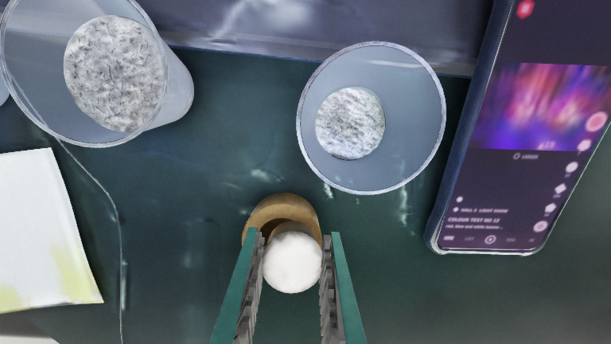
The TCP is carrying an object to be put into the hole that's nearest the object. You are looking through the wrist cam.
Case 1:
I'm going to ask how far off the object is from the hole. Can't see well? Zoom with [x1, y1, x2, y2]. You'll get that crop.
[230, 190, 350, 310]
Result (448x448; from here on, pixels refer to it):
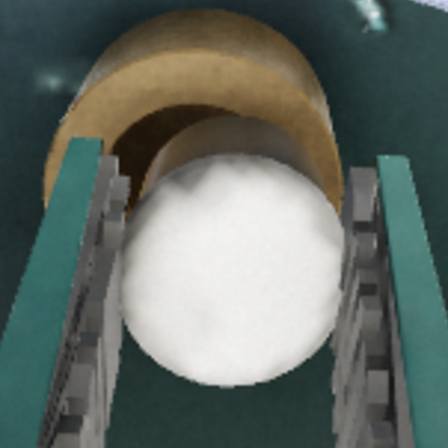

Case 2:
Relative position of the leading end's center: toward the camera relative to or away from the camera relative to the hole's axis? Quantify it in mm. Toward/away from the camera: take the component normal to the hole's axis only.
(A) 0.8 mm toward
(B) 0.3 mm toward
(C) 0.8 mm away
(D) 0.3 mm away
A

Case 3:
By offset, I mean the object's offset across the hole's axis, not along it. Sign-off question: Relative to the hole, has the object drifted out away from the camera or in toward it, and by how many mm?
In toward the camera, 0.8 mm

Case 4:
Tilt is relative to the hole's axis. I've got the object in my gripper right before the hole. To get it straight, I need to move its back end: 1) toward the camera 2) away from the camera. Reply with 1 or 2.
2

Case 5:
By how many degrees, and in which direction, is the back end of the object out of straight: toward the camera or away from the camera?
4°, toward the camera

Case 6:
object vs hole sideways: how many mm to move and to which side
6.2 mm, left
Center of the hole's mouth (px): x=193, y=194
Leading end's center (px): x=233, y=203
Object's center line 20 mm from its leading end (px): x=233, y=268
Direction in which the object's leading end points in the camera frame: [-0.05, -0.09, 0.99]
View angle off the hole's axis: 27 degrees
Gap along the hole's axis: 3.2 mm
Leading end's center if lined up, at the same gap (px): x=192, y=205
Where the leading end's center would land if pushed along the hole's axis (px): x=234, y=193
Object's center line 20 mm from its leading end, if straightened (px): x=230, y=279
